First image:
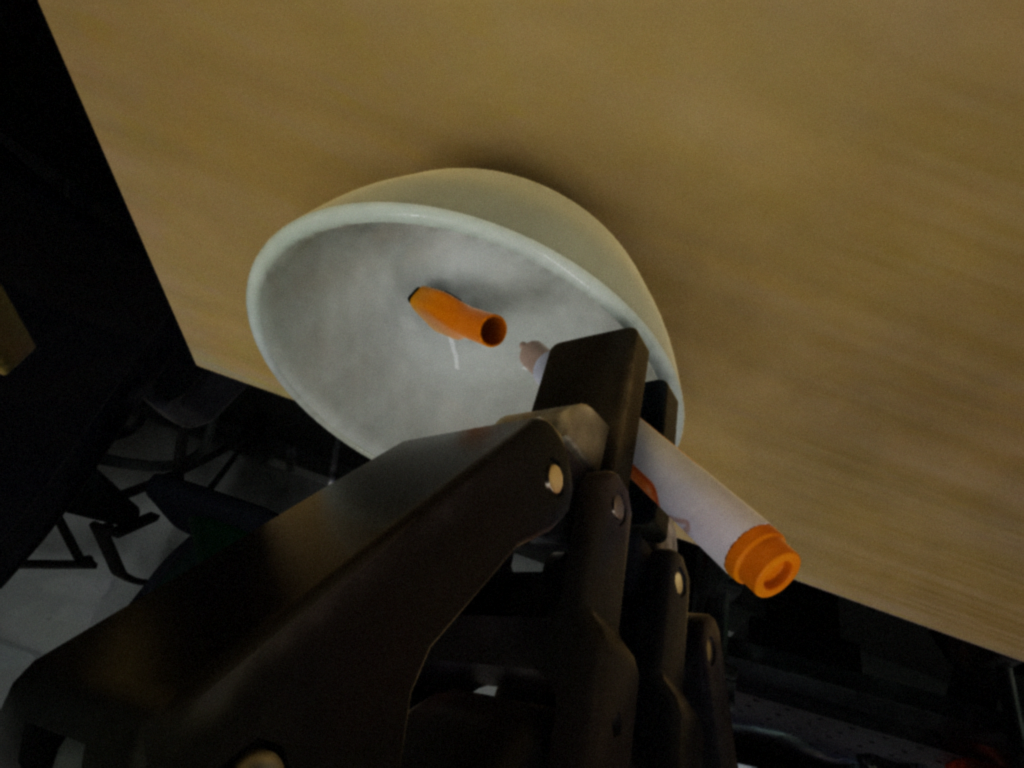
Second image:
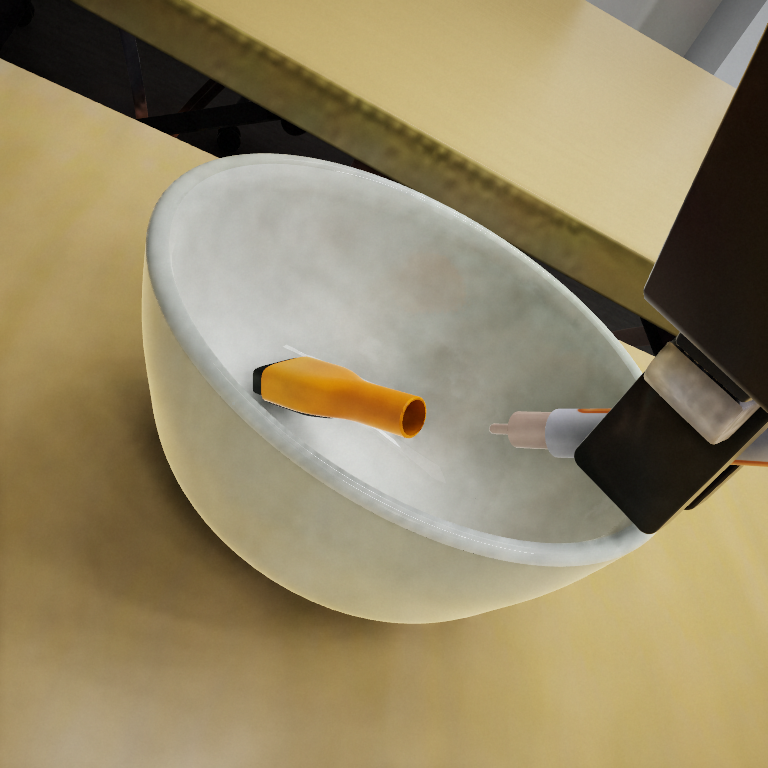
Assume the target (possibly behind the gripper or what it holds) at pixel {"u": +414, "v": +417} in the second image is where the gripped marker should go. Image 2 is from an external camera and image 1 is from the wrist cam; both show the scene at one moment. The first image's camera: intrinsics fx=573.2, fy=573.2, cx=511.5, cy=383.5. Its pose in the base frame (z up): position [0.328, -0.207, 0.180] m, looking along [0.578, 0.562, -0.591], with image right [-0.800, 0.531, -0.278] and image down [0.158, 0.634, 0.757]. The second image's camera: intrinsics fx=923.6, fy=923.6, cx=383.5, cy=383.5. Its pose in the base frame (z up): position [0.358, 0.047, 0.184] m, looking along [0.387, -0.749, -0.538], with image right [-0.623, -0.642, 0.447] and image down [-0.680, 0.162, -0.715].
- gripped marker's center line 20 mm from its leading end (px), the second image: (567, 430)
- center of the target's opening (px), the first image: (493, 331)
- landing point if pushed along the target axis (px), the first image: (485, 331)
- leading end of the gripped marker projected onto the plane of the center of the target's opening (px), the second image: (419, 407)
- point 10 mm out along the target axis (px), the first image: (510, 337)
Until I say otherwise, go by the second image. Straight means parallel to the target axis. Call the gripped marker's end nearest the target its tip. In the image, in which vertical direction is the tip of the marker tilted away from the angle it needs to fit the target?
Down
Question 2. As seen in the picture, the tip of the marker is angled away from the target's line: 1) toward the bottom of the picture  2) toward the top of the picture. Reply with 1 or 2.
1
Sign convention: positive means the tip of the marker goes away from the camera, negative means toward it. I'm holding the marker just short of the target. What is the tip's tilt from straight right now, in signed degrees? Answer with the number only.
6
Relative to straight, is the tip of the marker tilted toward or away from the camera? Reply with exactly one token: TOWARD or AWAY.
AWAY
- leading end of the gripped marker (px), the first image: (521, 344)
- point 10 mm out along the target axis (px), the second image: (447, 428)
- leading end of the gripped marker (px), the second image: (490, 428)
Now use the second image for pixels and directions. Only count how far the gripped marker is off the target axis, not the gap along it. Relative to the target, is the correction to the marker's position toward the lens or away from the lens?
Toward the lens
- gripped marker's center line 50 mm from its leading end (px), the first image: (618, 434)
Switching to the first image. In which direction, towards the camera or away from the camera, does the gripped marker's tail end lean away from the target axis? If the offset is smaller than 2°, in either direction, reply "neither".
towards
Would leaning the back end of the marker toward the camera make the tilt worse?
Yes
